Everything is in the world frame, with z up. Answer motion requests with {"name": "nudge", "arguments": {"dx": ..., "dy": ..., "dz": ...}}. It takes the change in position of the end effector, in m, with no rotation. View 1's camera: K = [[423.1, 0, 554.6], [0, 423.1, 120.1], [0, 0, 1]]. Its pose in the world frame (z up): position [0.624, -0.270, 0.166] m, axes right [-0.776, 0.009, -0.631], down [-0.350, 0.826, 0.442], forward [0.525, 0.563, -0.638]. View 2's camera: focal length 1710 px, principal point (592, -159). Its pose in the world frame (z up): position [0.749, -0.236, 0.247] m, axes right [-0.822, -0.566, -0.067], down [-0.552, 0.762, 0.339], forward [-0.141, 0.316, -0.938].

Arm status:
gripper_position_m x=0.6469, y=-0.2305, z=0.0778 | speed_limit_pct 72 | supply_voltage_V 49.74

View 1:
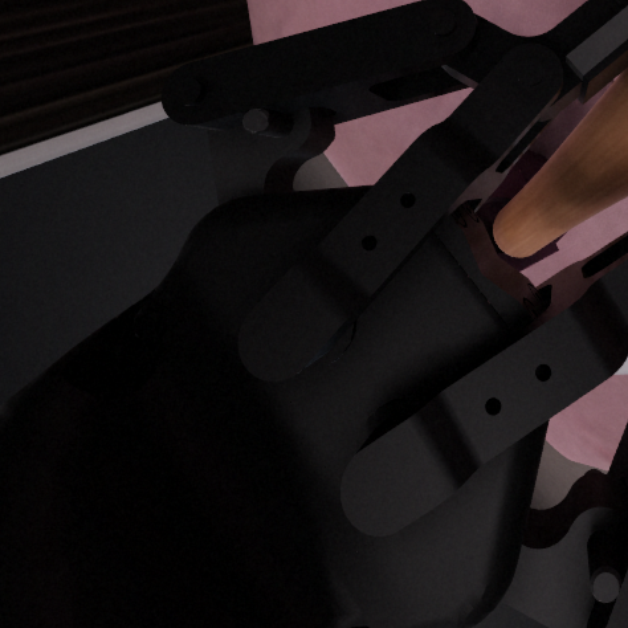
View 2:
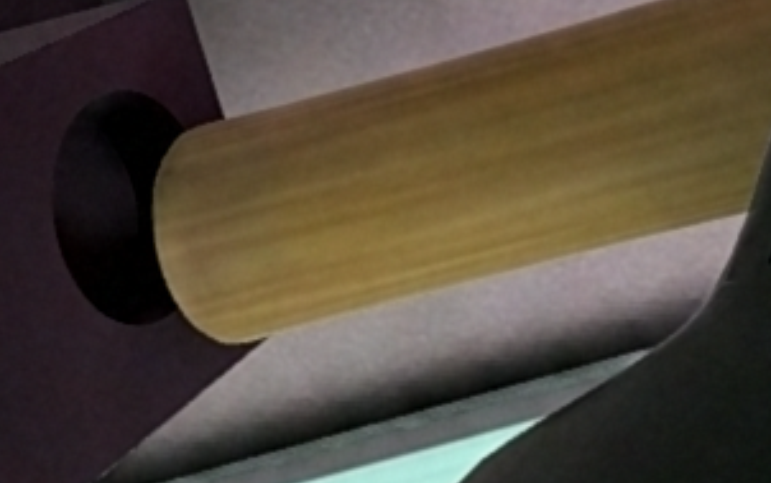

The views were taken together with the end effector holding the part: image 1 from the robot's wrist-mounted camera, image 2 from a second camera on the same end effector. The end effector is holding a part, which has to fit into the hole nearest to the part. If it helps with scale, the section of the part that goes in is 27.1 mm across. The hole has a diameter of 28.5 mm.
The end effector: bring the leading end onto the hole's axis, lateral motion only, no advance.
{"name": "nudge", "arguments": {"dx": 0.0077, "dy": -0.0040, "dz": 0.0042}}
